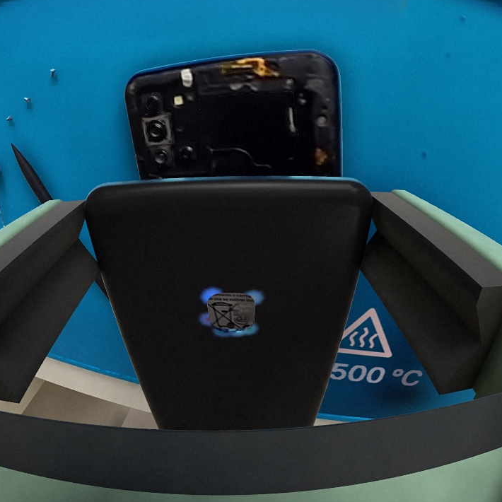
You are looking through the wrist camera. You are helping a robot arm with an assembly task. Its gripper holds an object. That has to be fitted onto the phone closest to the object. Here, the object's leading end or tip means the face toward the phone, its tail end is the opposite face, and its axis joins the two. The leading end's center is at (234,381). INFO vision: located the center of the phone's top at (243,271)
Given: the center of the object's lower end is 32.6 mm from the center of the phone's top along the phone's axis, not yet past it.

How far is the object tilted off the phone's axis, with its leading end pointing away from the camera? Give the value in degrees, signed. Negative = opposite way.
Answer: -1

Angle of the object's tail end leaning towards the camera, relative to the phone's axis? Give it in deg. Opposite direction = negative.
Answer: -1

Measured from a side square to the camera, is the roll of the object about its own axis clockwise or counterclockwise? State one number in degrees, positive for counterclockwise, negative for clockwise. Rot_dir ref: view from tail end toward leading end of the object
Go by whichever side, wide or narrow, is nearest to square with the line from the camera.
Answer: 1

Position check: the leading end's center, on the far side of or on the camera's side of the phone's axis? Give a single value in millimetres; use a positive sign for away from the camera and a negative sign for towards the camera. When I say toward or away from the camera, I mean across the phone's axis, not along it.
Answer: 26.7

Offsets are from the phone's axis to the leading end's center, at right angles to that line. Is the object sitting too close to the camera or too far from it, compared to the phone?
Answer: Too far

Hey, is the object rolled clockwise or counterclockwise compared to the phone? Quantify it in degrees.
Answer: clockwise, 5°

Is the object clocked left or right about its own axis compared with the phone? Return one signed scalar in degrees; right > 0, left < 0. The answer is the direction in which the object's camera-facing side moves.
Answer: 5

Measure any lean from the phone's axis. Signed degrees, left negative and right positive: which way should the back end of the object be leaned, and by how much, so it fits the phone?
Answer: -13°

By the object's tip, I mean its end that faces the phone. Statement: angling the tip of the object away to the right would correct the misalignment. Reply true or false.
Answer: true
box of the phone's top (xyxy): [122, 53, 331, 399]
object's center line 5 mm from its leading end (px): (234,392)
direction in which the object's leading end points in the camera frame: [0.01, -0.60, 0.80]
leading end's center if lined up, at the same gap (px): (224,326)
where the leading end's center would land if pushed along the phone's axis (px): (249,325)
